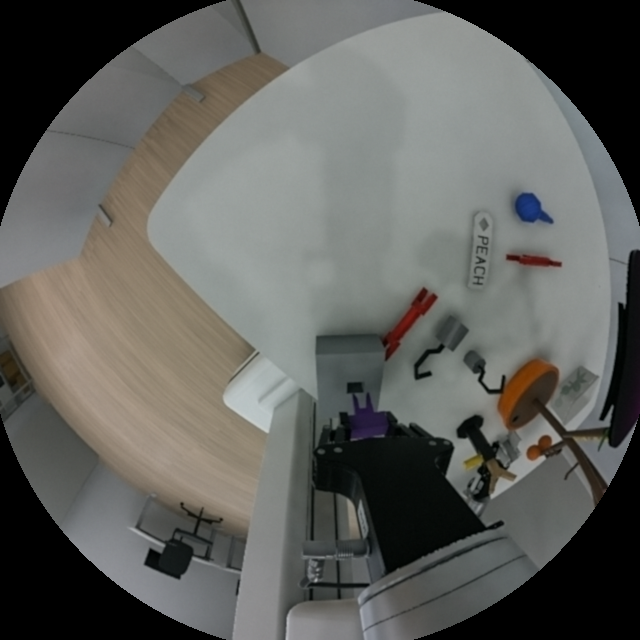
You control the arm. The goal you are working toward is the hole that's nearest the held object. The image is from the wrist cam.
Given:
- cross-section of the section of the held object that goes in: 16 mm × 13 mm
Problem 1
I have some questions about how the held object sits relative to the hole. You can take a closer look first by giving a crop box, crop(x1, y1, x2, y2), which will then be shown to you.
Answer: crop(300, 370, 400, 470)
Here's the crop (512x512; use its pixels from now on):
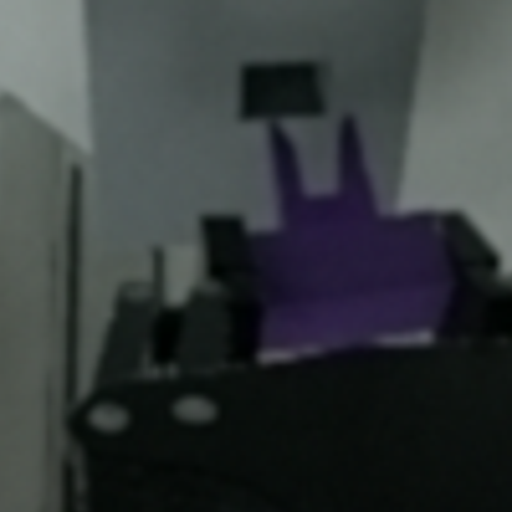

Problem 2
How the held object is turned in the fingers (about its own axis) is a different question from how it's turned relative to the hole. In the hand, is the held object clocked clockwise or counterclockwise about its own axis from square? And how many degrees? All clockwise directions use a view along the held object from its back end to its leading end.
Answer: Counterclockwise, 9 degrees

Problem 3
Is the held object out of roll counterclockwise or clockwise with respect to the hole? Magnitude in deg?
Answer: Counterclockwise, 4 degrees

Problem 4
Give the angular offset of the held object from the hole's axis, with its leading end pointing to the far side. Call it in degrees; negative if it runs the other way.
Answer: 0

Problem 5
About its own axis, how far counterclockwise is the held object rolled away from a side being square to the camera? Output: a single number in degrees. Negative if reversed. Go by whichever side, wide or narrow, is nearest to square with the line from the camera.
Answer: -8

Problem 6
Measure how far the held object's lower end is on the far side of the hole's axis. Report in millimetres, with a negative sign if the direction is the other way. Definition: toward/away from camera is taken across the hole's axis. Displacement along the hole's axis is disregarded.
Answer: +6.8

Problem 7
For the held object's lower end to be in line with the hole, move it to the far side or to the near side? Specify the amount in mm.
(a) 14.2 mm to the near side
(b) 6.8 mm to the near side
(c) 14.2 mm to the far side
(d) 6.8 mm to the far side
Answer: b
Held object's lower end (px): (311, 143)
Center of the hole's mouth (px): (284, 90)
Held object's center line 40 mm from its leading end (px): (344, 303)
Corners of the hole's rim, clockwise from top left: (240, 63), (332, 58), (326, 116), (238, 121)
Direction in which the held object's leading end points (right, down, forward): [0.00, -0.38, 0.93]
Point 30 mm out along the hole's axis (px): (306, 200)
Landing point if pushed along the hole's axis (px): (304, 113)
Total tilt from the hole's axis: 0 degrees
